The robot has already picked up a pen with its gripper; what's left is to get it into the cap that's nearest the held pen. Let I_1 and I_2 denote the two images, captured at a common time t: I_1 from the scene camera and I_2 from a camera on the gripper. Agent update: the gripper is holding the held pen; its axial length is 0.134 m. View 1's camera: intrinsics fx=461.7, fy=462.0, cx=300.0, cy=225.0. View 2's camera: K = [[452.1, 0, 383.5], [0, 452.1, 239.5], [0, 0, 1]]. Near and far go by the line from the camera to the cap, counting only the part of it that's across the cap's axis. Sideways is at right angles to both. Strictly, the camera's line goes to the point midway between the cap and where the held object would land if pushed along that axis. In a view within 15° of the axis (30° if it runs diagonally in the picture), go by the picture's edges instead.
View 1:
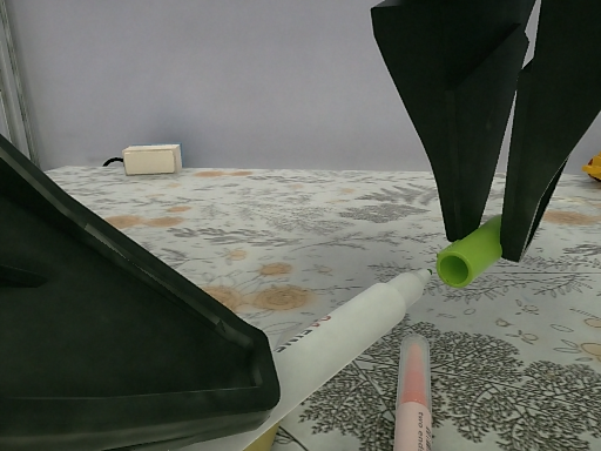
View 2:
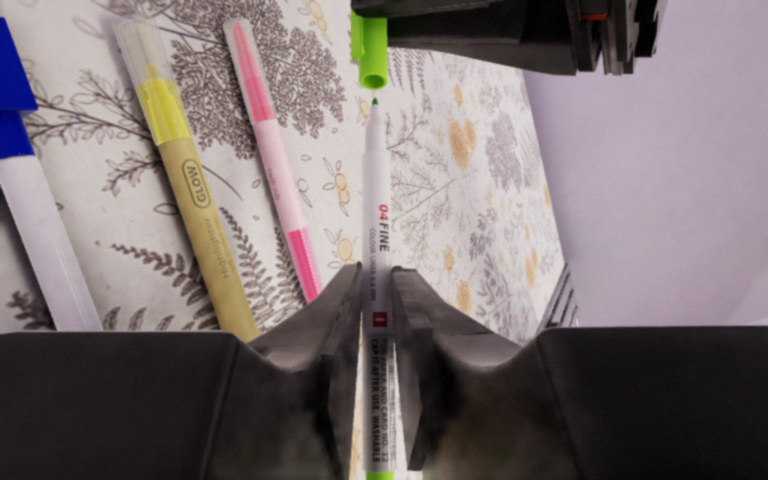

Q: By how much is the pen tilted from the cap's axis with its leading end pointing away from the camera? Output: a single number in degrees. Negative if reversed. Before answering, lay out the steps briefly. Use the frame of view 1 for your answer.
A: If it were straight, the pen would be seen about 33° from end-on
It's seen about 33° from end-on
Its back end leans 33 - 33 = 0°
Final answer: 0

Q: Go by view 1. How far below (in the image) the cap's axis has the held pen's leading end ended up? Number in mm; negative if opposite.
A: -3.4
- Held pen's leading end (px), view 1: x=431, y=270
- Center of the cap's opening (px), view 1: x=453, y=269
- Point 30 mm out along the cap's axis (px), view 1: x=401, y=309
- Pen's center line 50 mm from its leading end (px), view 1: x=316, y=354
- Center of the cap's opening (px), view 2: x=373, y=81
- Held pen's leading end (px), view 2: x=375, y=98
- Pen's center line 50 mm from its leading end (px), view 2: x=376, y=227
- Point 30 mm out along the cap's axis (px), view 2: x=374, y=152
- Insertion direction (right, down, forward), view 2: [-0.02, -0.96, 0.26]
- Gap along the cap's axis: 9.4 mm
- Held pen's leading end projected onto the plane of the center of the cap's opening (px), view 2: x=374, y=76
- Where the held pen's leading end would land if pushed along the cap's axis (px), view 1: x=445, y=260
